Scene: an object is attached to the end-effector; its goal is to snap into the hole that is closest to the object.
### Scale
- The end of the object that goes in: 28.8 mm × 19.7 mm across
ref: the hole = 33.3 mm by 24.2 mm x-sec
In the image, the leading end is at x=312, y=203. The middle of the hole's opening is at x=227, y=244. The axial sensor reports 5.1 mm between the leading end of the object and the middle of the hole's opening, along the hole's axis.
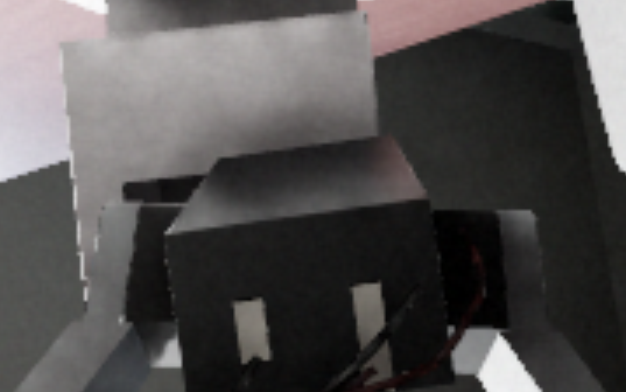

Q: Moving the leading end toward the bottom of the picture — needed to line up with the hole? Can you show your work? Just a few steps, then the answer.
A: Leading end at x=312, y=203, hole at x=227, y=244
Gap along the axis ≈ 5.1 mm
Pushed straight in, it lands at x=312, y=198
Its miss has a component of 46.1 px toward the top of the picture
Scale that way ≈ 5.97 px/mm
Offset = 46.1 / 5.97 = 7.7 mm
Answer: yes
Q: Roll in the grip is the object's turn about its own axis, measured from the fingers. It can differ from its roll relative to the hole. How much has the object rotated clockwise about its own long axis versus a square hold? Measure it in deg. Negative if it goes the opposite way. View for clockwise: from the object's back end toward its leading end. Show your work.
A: Across its leading end, its midline runs from x=224, y=216 to x=400, y=191
Square in the fingers, that would run from x=224, y=201 to x=401, y=205
So it's rolled about 9° anticlockwise
Answer: -9
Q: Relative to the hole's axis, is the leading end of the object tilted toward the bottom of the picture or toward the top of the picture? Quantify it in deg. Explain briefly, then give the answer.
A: Leading end at x=312, y=203
50 mm back along its center line: x=309, y=291
If it were straight, that would be at x=308, y=283
The difference has a component of 8.4 px toward the bottom of the picture
At about 8.96 px/mm, that's 8.4 / 8.96 = 0.9 mm
Its back end leans asin(0.9 / 50) = 1° that way, so its leading end points toward the top of the picture
Answer: 1° up
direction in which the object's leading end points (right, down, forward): [0.01, -0.02, 1.00]
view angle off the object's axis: 11°
